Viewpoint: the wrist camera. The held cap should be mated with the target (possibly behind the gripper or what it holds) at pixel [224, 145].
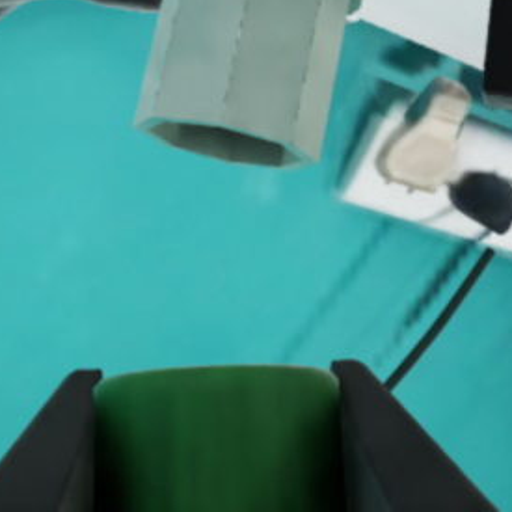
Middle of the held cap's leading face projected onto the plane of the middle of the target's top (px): (259, 158)
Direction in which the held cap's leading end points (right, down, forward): [-0.04, -0.94, 0.34]
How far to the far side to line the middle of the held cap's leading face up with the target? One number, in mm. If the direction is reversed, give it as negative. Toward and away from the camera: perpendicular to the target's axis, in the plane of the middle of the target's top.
-2.9
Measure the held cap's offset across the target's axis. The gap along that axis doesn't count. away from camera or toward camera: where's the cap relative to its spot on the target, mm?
away from camera, 2.9 mm
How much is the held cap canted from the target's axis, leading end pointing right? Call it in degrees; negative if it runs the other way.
-13.6
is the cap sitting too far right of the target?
yes
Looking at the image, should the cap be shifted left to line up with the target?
Yes
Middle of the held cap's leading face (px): (215, 374)
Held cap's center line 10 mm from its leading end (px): (218, 490)
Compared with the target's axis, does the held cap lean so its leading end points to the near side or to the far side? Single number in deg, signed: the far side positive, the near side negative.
4.6
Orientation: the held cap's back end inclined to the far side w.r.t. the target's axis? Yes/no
No
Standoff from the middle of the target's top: 20.7 mm
